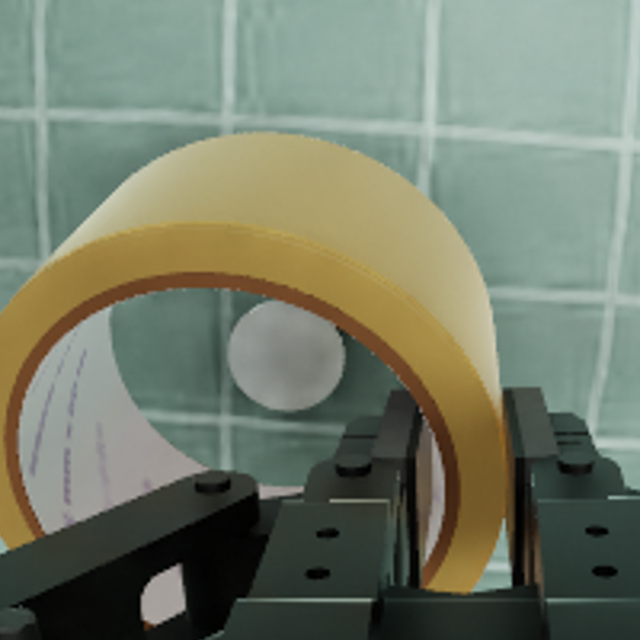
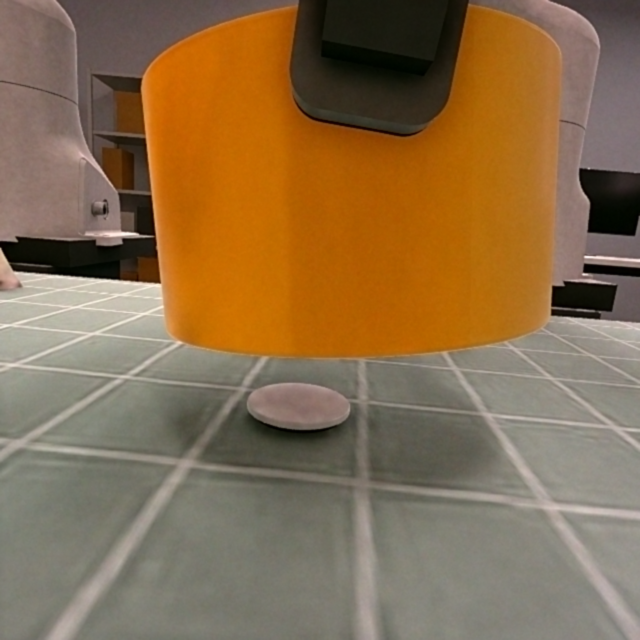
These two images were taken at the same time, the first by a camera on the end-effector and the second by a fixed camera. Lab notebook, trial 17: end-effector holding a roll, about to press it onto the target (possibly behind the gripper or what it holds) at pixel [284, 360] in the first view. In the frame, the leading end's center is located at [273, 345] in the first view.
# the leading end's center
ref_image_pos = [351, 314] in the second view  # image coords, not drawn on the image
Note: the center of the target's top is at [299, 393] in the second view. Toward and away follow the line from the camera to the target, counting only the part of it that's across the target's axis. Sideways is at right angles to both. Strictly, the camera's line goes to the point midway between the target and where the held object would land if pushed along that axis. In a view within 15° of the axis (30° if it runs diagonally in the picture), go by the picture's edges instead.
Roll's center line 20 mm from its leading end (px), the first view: [257, 390]
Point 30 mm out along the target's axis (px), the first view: [266, 410]
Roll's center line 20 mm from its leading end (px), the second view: [349, 238]
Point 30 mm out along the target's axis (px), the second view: [306, 288]
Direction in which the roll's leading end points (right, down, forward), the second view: [0.04, 0.98, 0.17]
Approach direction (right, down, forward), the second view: [-0.08, 0.98, 0.20]
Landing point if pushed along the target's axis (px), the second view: [344, 399]
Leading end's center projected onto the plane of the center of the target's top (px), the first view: [287, 311]
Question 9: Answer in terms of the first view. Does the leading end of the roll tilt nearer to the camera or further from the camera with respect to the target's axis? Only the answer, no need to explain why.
Nearer
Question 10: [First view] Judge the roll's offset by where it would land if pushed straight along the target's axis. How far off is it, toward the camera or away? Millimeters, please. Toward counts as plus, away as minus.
+12.2 mm
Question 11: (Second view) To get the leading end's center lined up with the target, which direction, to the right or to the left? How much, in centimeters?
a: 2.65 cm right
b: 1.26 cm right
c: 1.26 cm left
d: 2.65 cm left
c
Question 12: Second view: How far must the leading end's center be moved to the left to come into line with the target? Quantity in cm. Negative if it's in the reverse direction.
1.26
